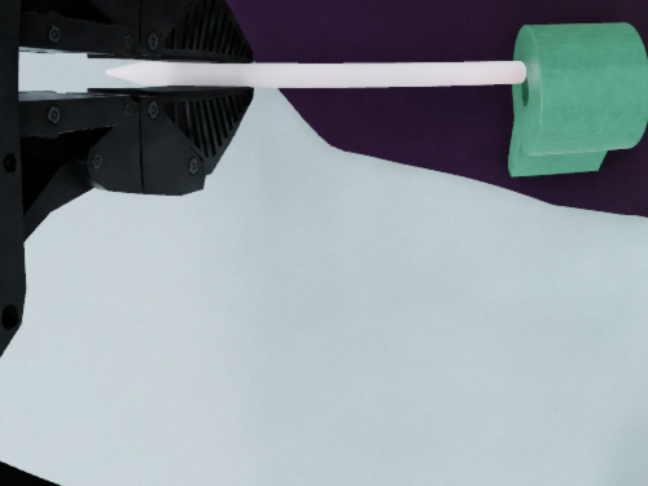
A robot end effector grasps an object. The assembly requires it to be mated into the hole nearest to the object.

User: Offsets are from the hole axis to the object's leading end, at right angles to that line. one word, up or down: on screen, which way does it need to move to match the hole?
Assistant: down
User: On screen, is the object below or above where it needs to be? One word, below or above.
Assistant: above
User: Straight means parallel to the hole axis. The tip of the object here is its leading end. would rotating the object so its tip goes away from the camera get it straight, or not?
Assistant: no
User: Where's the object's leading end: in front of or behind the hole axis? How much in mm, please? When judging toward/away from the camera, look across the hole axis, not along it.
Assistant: Unclear from this view: somewhere between 7.0 mm in front and 3.0 mm behind. I'd look again from closer, or from another side.
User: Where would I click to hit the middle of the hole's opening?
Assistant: (525, 90)
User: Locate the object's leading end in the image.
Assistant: (522, 72)
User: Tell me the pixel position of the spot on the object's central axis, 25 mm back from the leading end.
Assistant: (459, 73)
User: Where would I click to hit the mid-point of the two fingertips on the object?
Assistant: (218, 74)
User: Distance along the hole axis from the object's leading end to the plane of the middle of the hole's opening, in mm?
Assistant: 1.0 mm
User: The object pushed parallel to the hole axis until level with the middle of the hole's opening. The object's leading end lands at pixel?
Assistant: (525, 71)
